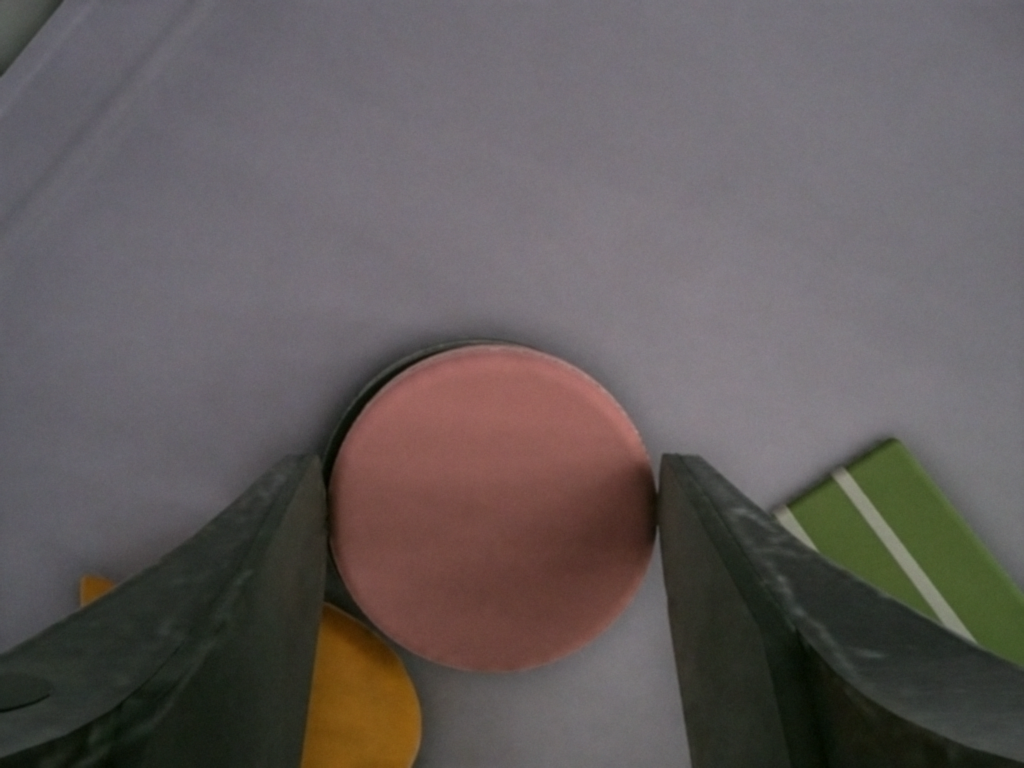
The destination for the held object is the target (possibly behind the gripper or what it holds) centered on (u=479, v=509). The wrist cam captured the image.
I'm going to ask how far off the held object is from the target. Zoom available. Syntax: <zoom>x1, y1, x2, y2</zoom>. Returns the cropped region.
<zoom>170, 140, 730, 700</zoom>
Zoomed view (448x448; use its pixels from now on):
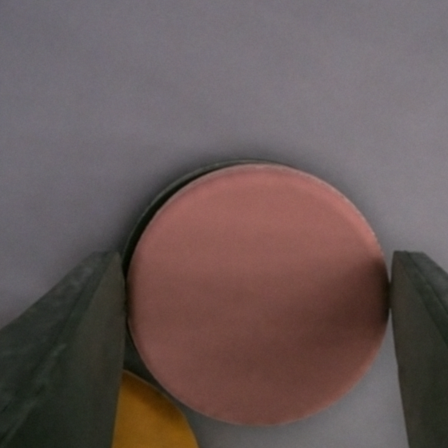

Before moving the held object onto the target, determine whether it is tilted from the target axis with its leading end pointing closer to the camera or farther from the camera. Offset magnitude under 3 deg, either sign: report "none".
none

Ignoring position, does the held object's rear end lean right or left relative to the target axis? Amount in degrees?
1 deg left

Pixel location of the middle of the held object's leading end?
[259, 285]

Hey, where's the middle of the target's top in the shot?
[247, 295]

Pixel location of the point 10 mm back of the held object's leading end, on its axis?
[258, 302]

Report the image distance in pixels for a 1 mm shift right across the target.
5.6

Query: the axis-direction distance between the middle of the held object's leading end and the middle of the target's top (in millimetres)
2

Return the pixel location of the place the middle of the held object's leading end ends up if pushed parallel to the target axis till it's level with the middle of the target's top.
[259, 282]

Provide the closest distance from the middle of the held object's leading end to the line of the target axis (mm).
3

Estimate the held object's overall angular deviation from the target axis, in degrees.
1
